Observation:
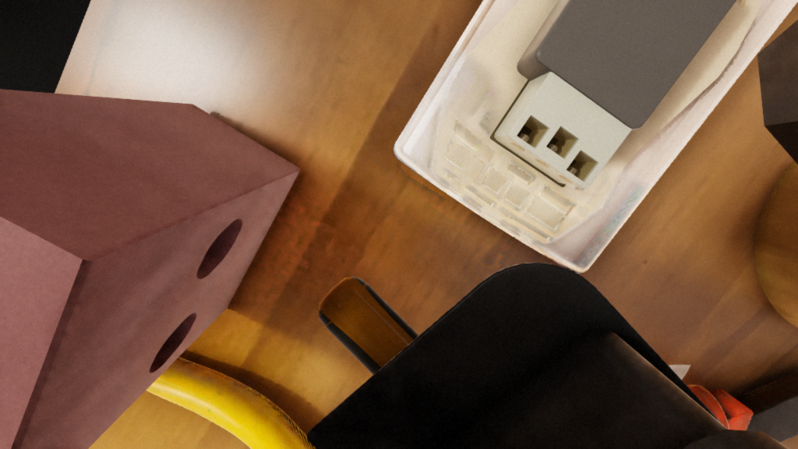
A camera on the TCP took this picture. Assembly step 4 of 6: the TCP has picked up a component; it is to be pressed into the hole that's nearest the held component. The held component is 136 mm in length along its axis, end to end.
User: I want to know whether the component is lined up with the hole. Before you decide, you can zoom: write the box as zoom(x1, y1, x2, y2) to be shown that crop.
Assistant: zoom(160, 100, 490, 430)
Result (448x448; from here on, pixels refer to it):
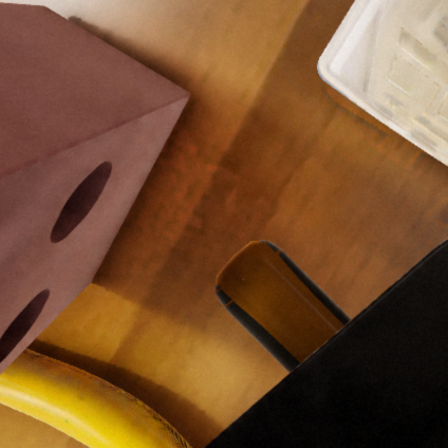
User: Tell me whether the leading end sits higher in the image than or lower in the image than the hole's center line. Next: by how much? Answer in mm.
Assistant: 4.7 mm higher
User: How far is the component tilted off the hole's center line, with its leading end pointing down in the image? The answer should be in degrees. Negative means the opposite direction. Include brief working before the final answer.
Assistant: Leading end at (232, 256)
20 mm back along its center line: (300, 325)
If it were straight, that would be at (316, 303)
The difference has a component of 26.2 px down in the image
At about 5.01 px/mm, that's 26.2 / 5.01 = 5.2 mm
Its tail end leans asin(5.2 / 20) = 15° that way, so its leading end points up in the image
Answer: -15
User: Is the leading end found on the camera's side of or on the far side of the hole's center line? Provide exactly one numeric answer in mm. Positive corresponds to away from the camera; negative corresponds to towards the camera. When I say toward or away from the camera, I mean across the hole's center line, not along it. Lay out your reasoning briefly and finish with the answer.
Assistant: Leading end at (232, 256), hole at (82, 201)
Gap along the axis ≈ 30.0 mm
Pushed straight in, it lands at (99, 181)
Its miss has a component of 1.9 px away from the camera
Scale that way ≈ 1.34 px/mm
Offset = 1.9 / 1.34 = 1.4 mm
Answer: 1.4
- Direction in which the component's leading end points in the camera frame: [-0.69, -0.72, -0.07]
